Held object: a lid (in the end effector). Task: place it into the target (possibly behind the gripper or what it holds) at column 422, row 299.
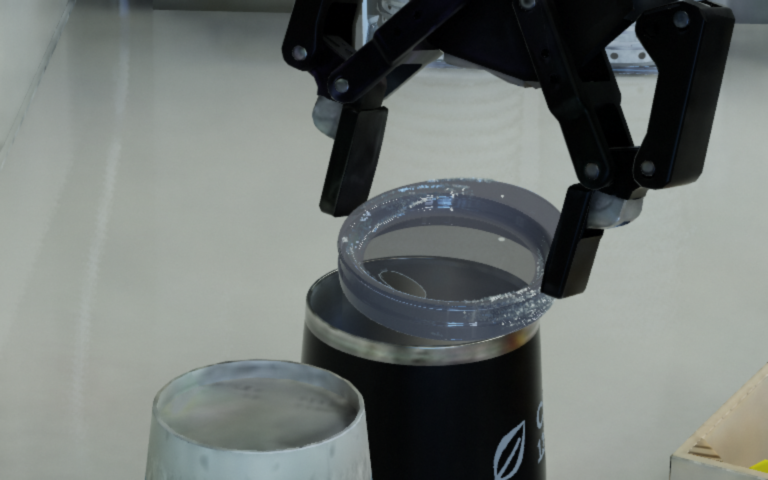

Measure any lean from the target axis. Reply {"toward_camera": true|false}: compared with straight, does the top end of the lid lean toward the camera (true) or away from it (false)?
{"toward_camera": true}
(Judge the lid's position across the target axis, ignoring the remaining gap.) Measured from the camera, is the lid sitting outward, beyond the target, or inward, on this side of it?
Inward
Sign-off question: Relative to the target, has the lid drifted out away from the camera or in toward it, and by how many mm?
In toward the camera, 3.8 mm
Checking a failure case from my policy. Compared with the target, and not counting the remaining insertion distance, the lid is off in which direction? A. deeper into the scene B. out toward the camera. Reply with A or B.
B
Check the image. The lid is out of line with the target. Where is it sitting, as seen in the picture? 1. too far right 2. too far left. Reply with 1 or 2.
1
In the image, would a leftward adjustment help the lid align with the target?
Yes
